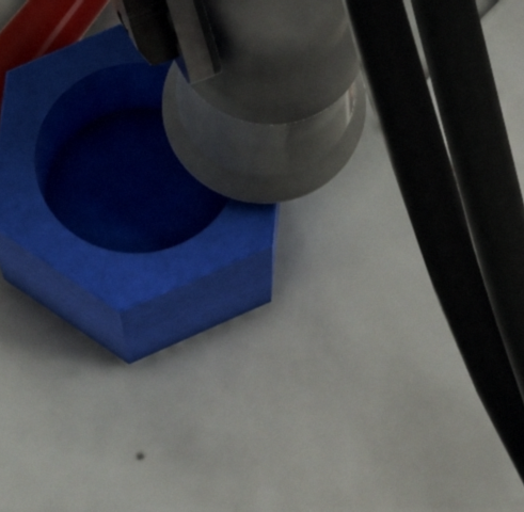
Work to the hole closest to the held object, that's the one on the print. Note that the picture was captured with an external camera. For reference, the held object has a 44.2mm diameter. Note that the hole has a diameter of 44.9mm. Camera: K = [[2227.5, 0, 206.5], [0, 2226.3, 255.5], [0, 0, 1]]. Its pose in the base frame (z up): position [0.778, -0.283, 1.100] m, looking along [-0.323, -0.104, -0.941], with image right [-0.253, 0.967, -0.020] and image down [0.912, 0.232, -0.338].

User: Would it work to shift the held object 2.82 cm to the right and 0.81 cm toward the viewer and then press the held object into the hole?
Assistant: Not yet. That move goes the wrong way. Swing the held object's tail end 4.2° away from the viewer, pivoting on its leading end. Move the held object 2.82 cm to the left and 0.81 cm toward the viewer. Then push it straight in.
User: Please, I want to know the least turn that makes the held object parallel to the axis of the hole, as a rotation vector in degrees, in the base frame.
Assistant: [2, -4, 0]
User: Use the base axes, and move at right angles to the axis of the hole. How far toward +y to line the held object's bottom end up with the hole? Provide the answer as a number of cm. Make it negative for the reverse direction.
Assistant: -2.44
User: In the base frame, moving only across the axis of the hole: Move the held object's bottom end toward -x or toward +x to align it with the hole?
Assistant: +x
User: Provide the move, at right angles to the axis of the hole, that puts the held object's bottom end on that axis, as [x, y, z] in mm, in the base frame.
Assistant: [16.3, -24.4, 0.0]
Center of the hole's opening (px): (137, 156)
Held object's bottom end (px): (263, 107)
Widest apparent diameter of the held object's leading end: 203 px
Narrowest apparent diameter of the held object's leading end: 191 px
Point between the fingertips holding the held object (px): (274, 14)
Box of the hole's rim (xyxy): [34, 62, 240, 253]
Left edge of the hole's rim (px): (34, 162)
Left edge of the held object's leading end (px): (162, 113)
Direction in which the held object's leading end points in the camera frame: [0.00, 0.27, 0.96]
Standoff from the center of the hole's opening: 0.39 cm
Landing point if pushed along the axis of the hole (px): (263, 114)
